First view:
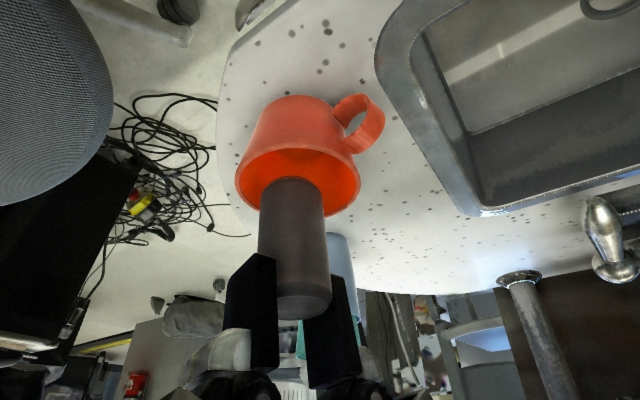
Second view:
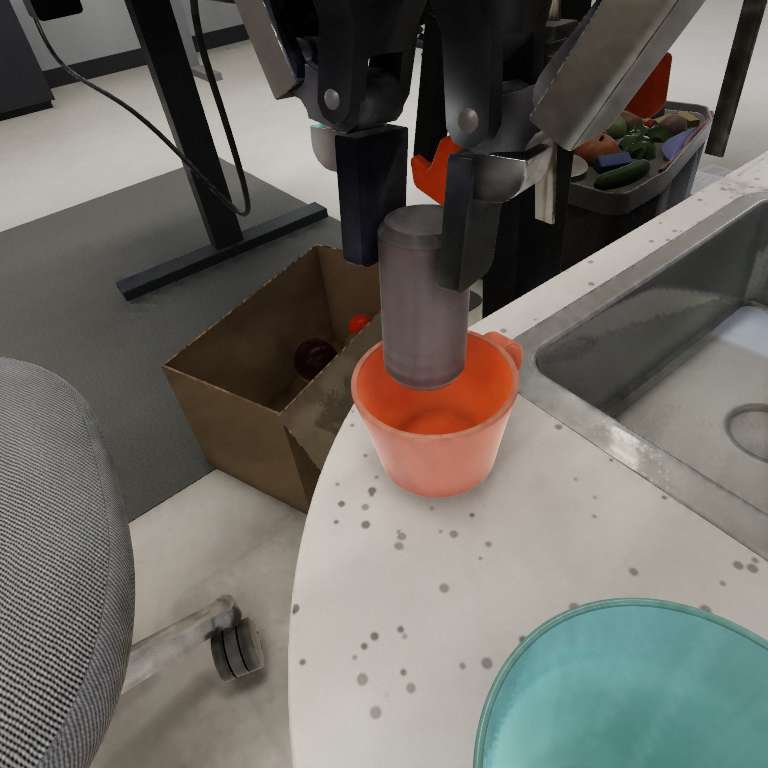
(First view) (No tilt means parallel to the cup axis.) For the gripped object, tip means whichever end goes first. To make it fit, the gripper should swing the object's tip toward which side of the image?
Right

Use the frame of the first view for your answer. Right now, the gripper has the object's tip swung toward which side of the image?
Left

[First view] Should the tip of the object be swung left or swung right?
It should be swung right.

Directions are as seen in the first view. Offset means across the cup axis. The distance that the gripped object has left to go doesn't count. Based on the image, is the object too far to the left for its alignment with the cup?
Yes

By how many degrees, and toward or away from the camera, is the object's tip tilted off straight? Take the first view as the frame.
5 degrees, away from the camera.

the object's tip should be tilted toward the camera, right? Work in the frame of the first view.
yes

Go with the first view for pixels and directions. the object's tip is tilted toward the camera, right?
no
